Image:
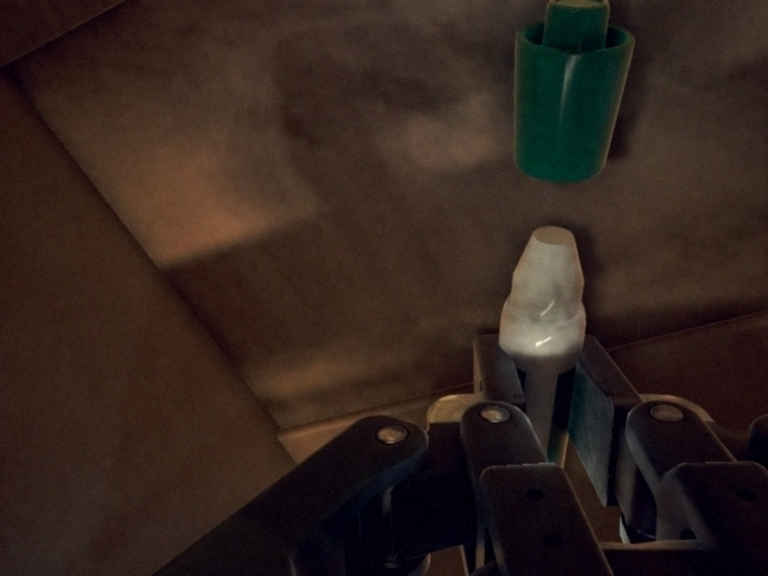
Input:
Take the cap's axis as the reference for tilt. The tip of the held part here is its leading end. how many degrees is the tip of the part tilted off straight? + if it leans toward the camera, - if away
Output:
-3°
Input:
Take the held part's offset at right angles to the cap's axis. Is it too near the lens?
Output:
No
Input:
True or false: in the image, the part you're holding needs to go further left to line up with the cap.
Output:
True
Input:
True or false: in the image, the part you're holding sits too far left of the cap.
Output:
False
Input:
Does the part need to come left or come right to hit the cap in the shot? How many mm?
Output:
Left, 0.8 mm
